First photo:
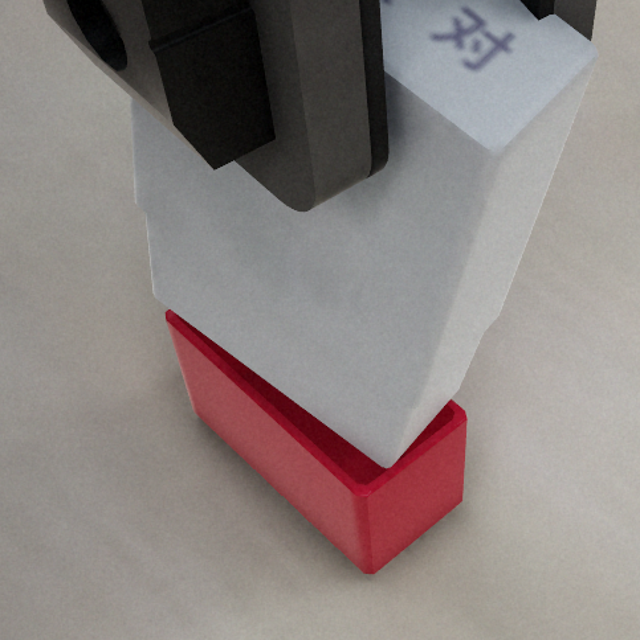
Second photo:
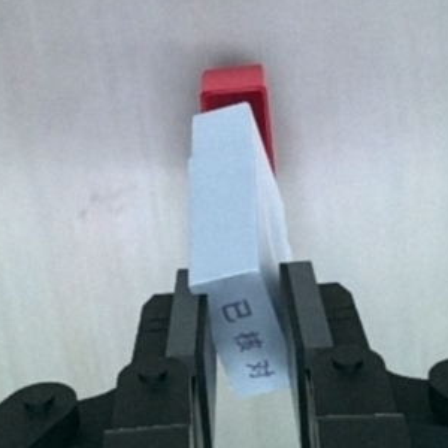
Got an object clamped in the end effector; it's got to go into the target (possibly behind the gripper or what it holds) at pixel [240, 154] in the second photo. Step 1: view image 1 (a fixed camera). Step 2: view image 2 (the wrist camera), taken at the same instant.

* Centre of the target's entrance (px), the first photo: (315, 364)
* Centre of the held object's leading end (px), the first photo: (311, 341)
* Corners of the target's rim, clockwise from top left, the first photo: (171, 313), (273, 251), (460, 414), (362, 490)
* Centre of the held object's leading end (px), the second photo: (239, 162)
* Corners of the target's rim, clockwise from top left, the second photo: (203, 95), (263, 89), (275, 212), (218, 217)
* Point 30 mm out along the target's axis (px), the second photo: (241, 200)
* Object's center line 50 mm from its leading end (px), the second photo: (245, 295)
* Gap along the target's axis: 5.2 mm
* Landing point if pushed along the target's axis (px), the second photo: (239, 155)
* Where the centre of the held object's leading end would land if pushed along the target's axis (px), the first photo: (314, 366)
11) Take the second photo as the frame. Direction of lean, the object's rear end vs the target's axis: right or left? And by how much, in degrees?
Right, 1°
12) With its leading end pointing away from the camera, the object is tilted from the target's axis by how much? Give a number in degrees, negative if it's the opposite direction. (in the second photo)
-13
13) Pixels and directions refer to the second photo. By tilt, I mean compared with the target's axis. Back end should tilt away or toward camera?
toward
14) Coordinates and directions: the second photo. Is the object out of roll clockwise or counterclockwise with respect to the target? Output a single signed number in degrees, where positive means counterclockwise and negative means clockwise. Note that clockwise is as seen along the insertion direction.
11
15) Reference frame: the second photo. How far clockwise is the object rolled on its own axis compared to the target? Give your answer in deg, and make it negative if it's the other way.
-11
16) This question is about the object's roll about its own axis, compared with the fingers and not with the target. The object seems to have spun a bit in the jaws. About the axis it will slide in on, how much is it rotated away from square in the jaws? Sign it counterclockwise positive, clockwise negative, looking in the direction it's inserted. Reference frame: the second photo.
13°
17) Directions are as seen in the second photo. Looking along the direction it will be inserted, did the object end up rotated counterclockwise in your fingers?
Yes
